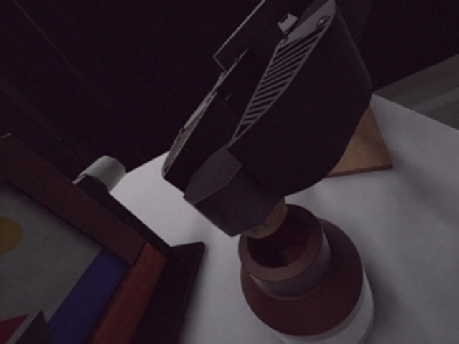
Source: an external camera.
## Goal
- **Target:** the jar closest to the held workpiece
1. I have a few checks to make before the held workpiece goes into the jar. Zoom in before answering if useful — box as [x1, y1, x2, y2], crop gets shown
[200, 110, 360, 270]
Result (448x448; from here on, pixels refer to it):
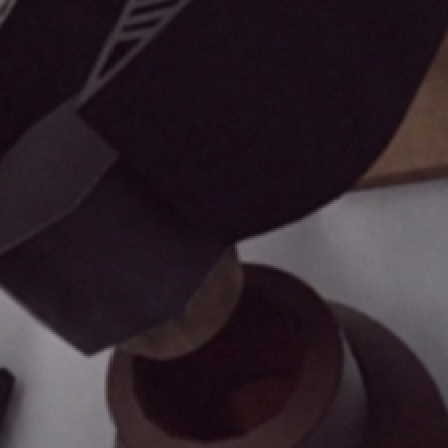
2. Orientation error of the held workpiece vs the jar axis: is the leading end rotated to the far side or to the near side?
near side
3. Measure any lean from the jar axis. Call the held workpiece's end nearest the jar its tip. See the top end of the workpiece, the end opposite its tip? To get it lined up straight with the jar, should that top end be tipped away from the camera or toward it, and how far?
Toward the camera, 6 degrees.
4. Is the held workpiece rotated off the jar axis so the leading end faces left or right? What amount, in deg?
9° right
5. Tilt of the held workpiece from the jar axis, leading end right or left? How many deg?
9° right
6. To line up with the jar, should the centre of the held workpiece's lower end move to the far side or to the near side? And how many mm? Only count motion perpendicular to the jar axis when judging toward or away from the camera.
4.4 mm to the near side
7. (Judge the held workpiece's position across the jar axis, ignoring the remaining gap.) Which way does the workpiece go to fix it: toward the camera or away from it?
Toward the camera, 4.4 mm.
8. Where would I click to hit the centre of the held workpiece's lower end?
(182, 299)
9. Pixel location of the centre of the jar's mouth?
(212, 354)
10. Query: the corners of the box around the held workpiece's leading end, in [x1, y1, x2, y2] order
[125, 243, 247, 363]
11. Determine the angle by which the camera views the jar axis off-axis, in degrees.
39
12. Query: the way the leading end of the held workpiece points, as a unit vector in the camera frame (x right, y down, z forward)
[0.63, 0.68, 0.38]
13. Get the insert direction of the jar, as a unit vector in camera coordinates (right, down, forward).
[0.48, 0.73, 0.48]
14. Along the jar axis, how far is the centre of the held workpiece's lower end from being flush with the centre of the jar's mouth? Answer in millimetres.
7.5 mm
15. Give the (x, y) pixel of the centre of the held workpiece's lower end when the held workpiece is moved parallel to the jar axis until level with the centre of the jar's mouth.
(202, 330)
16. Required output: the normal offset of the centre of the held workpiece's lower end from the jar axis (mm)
4.5
